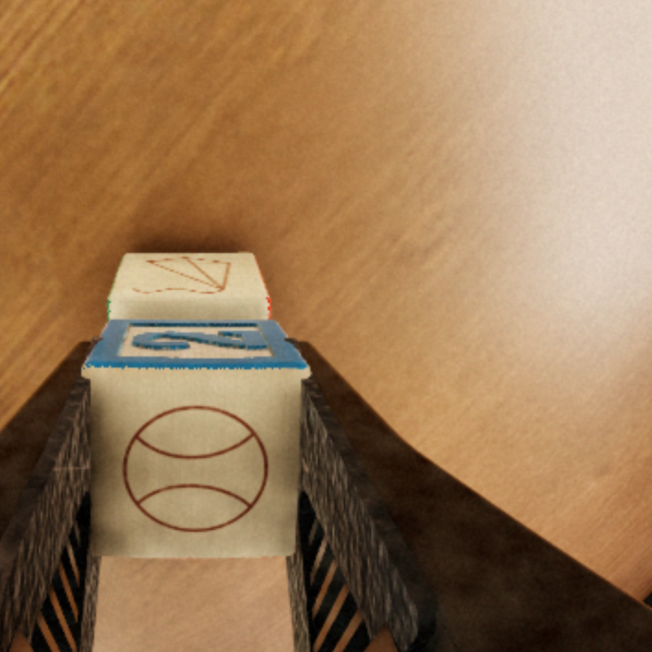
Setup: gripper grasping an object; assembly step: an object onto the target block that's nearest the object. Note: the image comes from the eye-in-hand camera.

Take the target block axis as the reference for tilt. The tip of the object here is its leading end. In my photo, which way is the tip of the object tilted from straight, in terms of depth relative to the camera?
Away from the camera
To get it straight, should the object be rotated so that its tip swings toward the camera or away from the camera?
Toward the camera
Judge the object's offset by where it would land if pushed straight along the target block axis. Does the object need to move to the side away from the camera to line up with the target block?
No
